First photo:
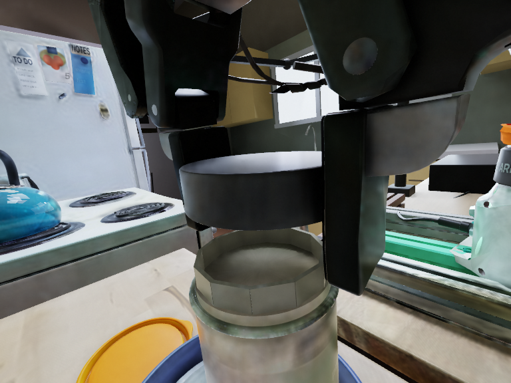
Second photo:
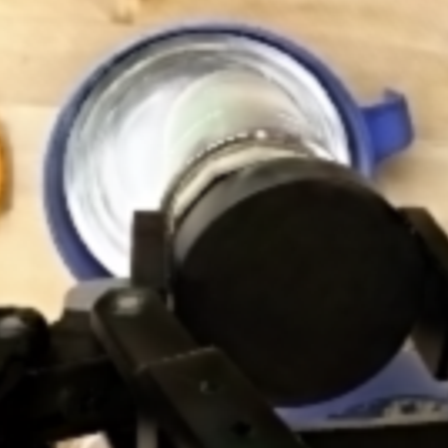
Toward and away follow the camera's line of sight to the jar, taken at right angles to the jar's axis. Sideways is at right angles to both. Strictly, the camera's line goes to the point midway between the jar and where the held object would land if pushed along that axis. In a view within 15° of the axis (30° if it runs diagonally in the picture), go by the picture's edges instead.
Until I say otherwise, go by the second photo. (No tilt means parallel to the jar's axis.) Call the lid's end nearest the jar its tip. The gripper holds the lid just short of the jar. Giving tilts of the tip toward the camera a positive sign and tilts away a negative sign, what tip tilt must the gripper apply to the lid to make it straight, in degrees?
-2°
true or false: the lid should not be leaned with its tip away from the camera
false
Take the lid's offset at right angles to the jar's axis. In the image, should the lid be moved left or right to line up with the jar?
Left
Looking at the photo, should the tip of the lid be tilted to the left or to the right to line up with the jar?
To the right.
